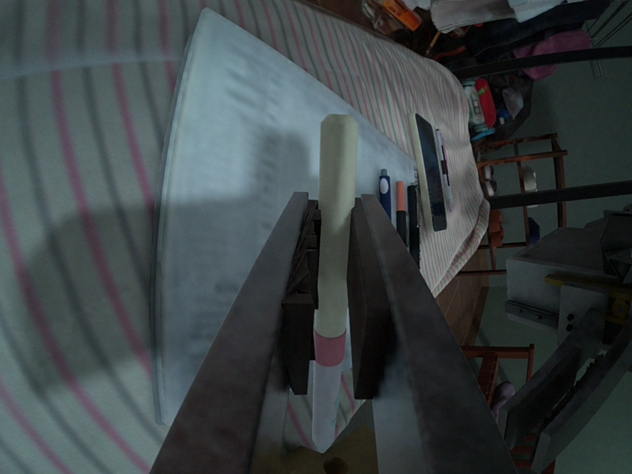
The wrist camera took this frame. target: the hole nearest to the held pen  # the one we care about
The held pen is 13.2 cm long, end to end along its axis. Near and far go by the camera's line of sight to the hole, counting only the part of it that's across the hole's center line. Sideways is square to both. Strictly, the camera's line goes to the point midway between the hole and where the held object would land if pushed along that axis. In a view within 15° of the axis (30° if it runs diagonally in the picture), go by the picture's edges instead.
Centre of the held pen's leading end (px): (322, 450)
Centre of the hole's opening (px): (336, 467)
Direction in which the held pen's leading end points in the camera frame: [-0.02, 0.92, 0.40]
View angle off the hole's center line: 27 deg
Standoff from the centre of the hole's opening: 7.5 mm
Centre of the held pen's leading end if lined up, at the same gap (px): (339, 461)
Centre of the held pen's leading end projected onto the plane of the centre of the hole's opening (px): (318, 457)

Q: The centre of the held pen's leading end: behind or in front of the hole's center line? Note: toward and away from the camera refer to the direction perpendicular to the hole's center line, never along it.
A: Behind

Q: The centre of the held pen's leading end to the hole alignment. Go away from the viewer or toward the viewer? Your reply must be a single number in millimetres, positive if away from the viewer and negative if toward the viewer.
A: -1.3
